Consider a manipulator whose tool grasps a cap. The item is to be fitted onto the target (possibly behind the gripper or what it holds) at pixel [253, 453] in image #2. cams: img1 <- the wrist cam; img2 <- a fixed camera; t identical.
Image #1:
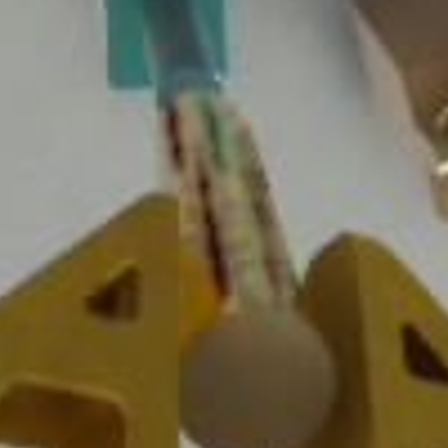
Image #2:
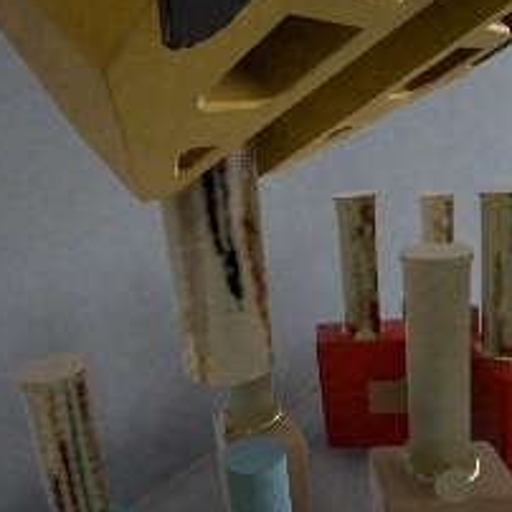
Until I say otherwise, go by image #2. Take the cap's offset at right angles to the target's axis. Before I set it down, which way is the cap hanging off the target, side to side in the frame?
Left
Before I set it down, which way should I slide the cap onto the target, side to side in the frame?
Right
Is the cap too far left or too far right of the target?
left
